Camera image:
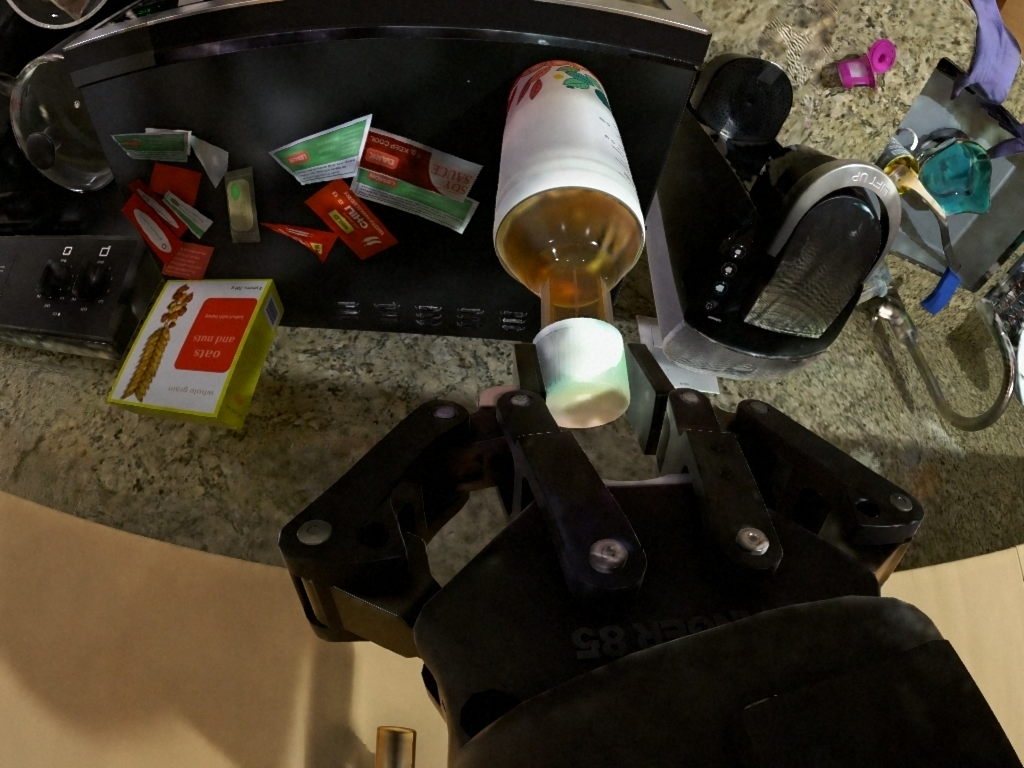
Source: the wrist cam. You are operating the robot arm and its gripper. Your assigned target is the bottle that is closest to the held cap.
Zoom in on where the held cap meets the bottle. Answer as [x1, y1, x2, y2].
[500, 280, 660, 440]
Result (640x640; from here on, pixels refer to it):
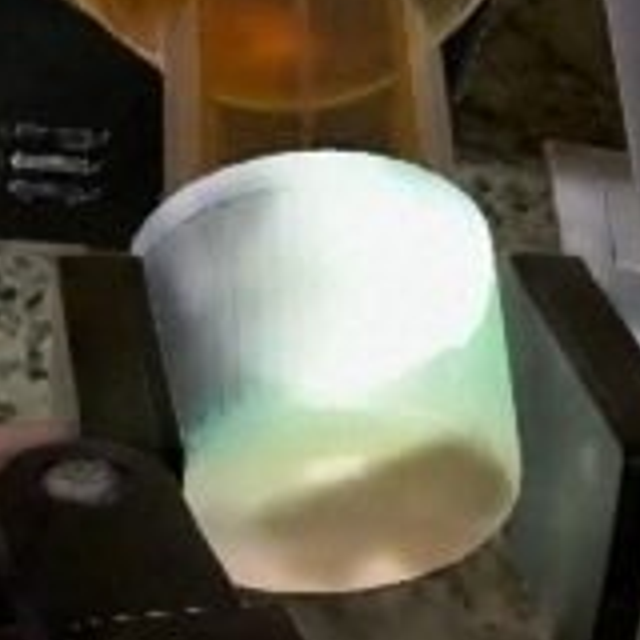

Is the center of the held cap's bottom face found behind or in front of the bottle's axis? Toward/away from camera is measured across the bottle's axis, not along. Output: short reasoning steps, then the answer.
Leading end at [309, 263], bottle at [312, 223]
Gap along the axis ≈ 7.8 mm
Pushed straight on, it lands at [304, 194]
Its miss has a component of 29.8 px toward the viewer
Scale that way ≈ 7.03 px/mm
Offset = 29.8 / 7.03 = 4.2 mm
Final answer: in front

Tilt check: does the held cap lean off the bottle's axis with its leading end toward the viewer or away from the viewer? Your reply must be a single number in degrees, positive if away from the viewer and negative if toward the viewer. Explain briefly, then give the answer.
Leading end at [309, 263]
20 mm back along its center line: [321, 461]
If it were straight, that would be at [322, 459]
The difference has a component of 1.9 px away from the viewer
At about 6.54 px/mm, that's 1.9 / 6.54 = 0.3 mm
Its tail end leans asin(0.3 / 20) = 1° that way, so its leading end points toward the viewer
Final answer: -1

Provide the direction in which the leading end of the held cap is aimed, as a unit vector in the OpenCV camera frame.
[0.02, -0.84, 0.54]

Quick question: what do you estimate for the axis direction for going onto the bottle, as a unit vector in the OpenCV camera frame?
[0.02, -0.83, 0.55]

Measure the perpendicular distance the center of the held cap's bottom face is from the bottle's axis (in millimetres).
4.3 mm
